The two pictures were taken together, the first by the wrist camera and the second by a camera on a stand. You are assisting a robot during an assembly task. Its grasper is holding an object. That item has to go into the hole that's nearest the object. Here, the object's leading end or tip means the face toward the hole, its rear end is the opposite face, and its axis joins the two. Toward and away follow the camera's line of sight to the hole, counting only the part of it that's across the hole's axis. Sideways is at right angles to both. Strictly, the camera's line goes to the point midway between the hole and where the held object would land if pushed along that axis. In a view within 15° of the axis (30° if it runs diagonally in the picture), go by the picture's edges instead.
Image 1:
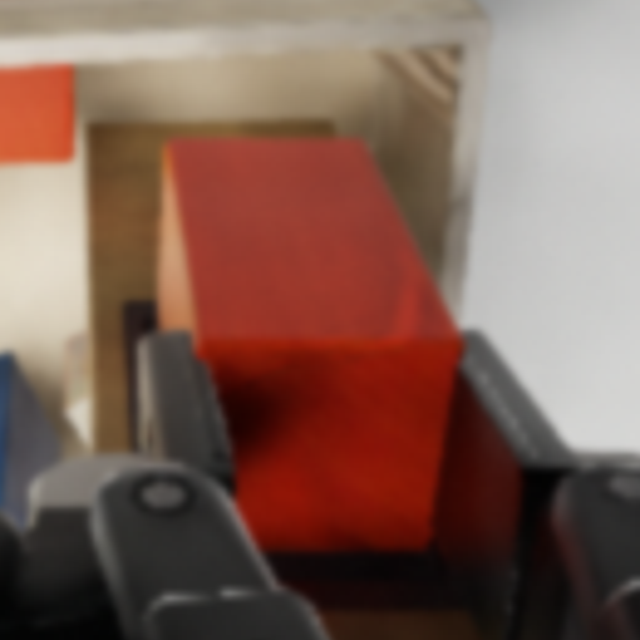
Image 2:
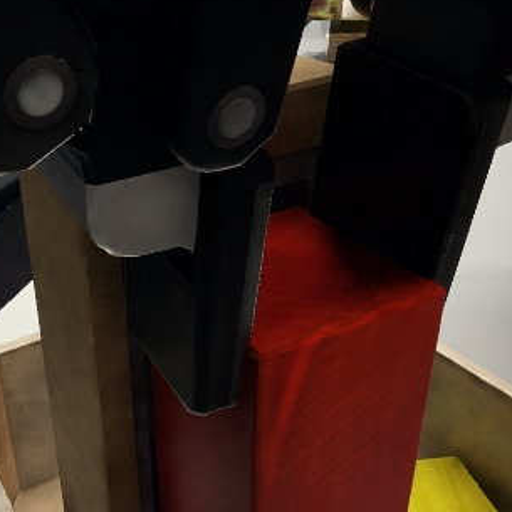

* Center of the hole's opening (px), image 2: (225, 358)
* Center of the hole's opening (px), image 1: (270, 430)
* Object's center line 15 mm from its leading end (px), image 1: (286, 320)
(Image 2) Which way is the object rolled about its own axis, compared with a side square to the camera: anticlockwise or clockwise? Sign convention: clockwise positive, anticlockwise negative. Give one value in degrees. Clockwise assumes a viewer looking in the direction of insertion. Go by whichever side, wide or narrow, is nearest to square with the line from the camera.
+34
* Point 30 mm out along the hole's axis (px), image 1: (283, 227)
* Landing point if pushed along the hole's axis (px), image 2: (220, 368)
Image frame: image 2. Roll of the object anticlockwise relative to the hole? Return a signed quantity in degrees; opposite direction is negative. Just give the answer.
0
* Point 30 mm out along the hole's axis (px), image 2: (355, 478)
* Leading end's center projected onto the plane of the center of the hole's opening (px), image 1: (277, 423)
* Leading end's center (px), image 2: (223, 370)
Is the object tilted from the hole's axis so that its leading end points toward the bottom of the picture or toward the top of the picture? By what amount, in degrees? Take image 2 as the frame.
2° up
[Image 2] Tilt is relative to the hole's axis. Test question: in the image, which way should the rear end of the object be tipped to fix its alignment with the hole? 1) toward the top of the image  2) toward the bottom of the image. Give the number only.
1
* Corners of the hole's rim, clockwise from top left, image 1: (140, 317), (352, 314), (441, 579), (163, 582)
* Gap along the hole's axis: 0.7 mm
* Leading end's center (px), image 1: (277, 418)
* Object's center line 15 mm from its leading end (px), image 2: (278, 427)
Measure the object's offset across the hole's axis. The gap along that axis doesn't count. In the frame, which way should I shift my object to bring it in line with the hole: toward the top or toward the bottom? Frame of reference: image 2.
top
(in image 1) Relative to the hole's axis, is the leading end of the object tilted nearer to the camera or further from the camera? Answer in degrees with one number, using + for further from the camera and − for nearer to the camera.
-1
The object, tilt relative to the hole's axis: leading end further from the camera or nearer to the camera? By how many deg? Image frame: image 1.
1° nearer
